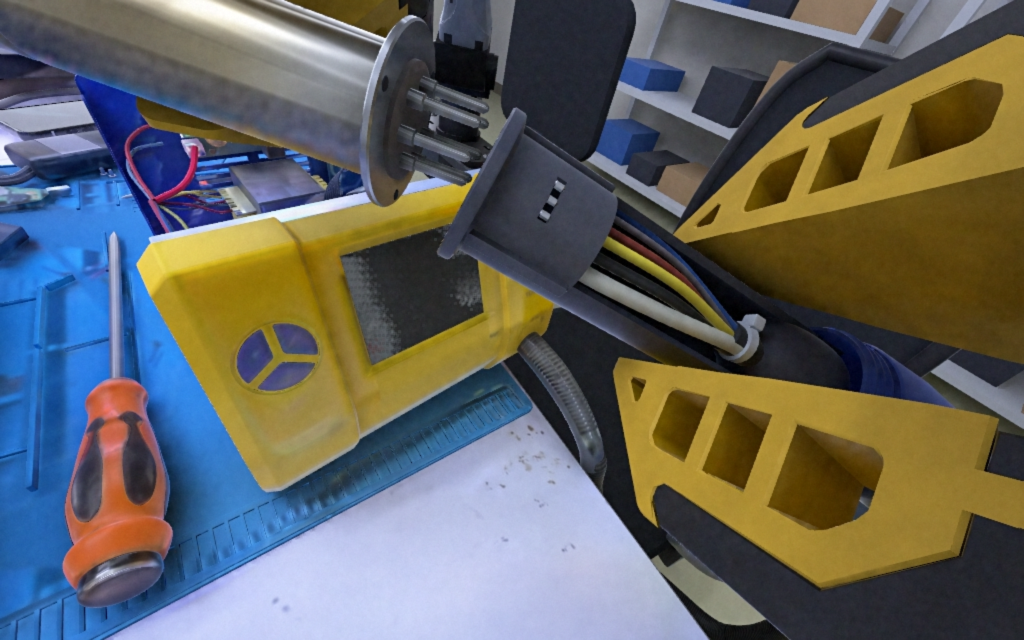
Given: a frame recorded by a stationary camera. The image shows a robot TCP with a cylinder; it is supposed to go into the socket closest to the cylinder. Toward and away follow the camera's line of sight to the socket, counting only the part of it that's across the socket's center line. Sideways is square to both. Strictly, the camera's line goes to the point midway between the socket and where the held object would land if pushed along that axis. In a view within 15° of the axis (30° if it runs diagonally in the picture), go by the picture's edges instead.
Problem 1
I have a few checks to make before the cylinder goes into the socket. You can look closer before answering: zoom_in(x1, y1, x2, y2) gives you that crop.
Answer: zoom_in(120, 0, 630, 510)
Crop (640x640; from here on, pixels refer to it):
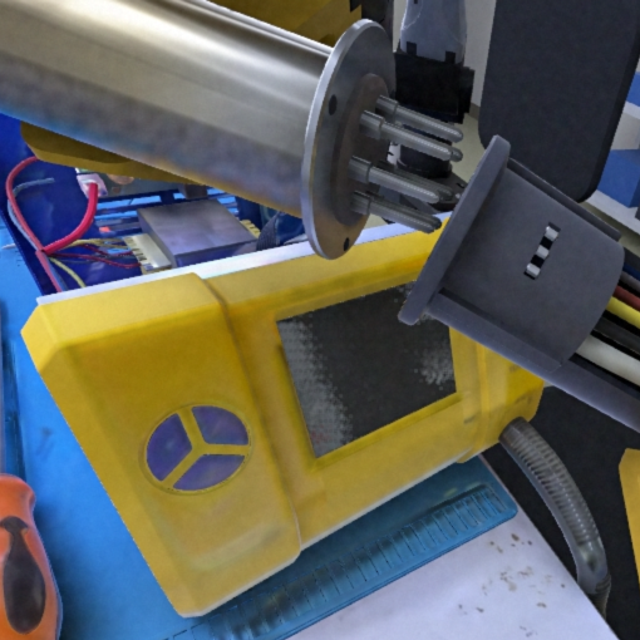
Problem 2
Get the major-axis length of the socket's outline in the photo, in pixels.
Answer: 146
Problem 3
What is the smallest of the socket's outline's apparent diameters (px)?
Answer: 1
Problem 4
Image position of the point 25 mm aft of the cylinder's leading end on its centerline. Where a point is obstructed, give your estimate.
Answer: (267, 120)
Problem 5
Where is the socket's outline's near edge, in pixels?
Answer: (442, 232)
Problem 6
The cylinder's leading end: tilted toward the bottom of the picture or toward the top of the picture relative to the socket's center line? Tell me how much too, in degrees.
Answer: 11.8° up
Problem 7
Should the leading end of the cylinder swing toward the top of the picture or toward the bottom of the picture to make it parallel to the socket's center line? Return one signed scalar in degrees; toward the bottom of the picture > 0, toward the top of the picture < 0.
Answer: 11.8
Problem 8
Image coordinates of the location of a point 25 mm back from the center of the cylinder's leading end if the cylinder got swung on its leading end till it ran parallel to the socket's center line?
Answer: (268, 71)
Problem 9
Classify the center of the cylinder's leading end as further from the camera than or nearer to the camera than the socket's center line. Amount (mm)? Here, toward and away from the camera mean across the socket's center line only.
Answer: Unclear from this view: probably between 16.0 mm nearer and 6.0 mm further. A closer look or another angle would help.
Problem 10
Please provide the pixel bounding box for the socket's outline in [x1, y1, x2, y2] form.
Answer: [410, 163, 479, 292]
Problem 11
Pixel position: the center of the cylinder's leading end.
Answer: (449, 186)
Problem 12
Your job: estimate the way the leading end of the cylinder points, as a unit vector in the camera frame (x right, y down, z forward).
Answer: [0.95, 0.32, 0.06]
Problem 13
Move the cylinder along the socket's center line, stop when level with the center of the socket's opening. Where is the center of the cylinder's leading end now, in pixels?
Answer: (462, 194)
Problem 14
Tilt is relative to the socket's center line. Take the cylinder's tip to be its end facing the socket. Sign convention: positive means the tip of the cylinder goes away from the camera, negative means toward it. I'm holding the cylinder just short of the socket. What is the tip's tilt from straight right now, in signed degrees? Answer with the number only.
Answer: -7.4
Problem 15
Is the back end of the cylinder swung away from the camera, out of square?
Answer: Yes
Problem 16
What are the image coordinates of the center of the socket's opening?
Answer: (443, 230)
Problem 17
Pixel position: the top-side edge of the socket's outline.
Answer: (479, 163)
